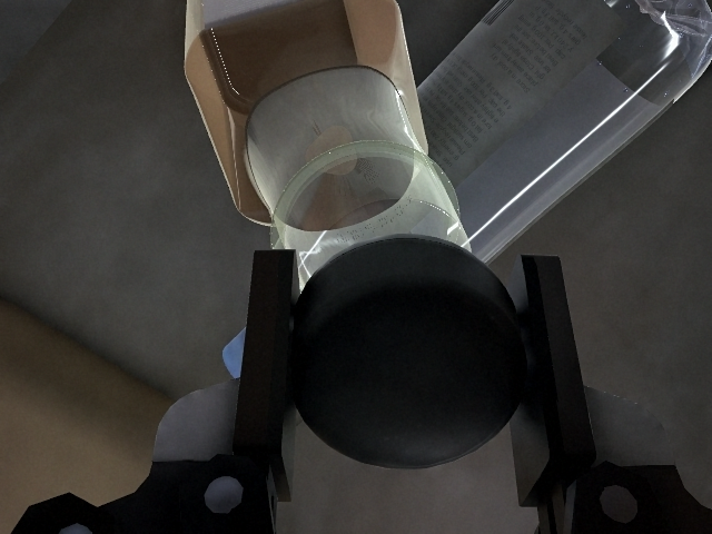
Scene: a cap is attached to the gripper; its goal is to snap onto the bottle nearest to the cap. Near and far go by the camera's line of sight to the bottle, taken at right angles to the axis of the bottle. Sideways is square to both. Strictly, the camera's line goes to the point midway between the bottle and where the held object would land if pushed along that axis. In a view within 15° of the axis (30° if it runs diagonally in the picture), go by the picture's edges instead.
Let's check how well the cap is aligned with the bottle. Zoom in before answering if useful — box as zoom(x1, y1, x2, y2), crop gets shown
zoom(280, 160, 610, 490)
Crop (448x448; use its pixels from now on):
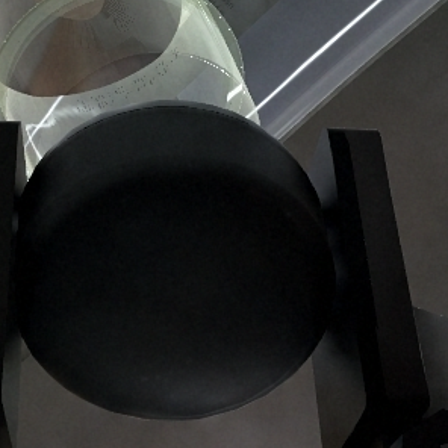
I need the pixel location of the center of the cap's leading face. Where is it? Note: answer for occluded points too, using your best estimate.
(166, 233)
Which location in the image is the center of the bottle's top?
(151, 159)
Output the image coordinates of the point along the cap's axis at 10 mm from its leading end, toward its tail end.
(170, 277)
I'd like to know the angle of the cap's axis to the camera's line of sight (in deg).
33
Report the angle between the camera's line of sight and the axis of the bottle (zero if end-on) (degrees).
34
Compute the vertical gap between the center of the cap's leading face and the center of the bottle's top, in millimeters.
5
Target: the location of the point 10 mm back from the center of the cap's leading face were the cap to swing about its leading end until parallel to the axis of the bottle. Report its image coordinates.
(186, 280)
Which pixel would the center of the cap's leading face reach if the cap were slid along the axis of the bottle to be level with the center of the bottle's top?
(156, 210)
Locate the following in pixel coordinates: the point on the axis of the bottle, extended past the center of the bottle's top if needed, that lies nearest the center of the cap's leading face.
(161, 180)
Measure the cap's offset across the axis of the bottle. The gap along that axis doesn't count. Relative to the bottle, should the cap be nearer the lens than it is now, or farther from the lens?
Nearer
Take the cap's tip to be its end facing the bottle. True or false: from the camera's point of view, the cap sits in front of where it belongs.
False
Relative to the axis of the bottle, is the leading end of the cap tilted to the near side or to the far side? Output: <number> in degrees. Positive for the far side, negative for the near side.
7
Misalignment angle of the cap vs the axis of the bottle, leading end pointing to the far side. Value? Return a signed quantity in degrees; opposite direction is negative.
7
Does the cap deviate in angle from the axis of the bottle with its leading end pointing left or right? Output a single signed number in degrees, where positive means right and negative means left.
9
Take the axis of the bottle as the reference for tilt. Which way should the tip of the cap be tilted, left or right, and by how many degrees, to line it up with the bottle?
Left, 9 degrees
